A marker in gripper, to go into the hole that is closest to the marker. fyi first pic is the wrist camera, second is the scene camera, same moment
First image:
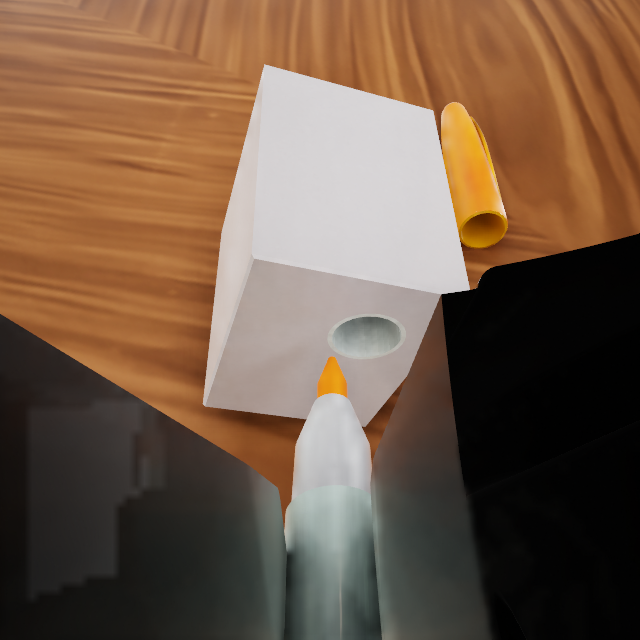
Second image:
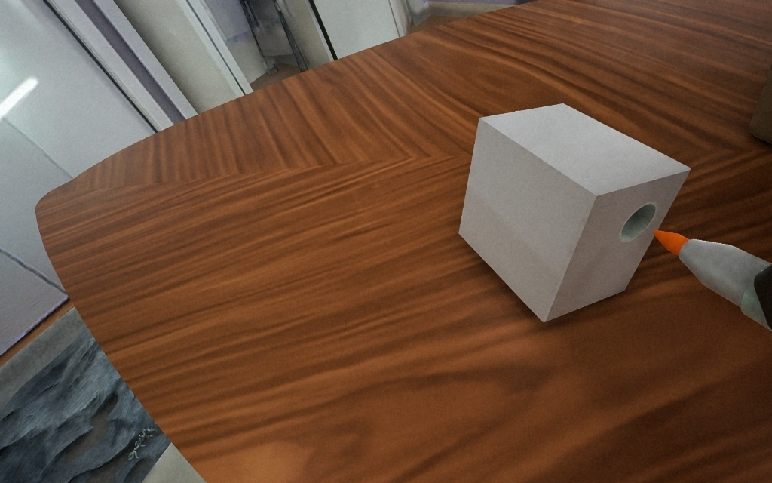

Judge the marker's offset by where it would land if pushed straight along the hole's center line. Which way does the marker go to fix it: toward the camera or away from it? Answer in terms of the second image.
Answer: Away from the camera, 10 mm.

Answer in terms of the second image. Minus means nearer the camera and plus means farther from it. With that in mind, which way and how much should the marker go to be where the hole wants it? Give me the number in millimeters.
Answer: +10 mm

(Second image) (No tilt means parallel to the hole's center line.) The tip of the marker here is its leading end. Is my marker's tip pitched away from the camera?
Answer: Yes.

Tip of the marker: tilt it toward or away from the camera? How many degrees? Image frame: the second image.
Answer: Toward, 9°

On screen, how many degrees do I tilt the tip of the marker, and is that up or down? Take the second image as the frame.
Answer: 5°, up

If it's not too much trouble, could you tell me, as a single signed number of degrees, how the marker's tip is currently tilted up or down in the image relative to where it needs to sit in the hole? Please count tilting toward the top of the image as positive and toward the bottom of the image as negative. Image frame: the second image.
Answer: -5°
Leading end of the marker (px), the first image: (332, 356)
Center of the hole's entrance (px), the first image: (366, 337)
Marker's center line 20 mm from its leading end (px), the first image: (332, 472)
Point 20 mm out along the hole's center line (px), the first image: (374, 446)
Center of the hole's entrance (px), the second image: (638, 222)
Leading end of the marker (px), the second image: (653, 231)
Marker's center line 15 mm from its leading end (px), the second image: (710, 261)
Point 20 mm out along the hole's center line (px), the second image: (705, 266)
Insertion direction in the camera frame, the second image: [-0.42, -0.58, 0.69]
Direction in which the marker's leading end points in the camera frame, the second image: [-0.35, -0.47, 0.81]
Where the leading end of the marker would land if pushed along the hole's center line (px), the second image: (625, 212)
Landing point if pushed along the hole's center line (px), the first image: (330, 310)

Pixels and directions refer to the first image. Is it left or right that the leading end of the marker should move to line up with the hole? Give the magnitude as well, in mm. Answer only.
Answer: Right, 6 mm

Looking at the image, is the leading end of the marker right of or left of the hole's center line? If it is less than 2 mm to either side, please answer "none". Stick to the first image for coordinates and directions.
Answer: Left
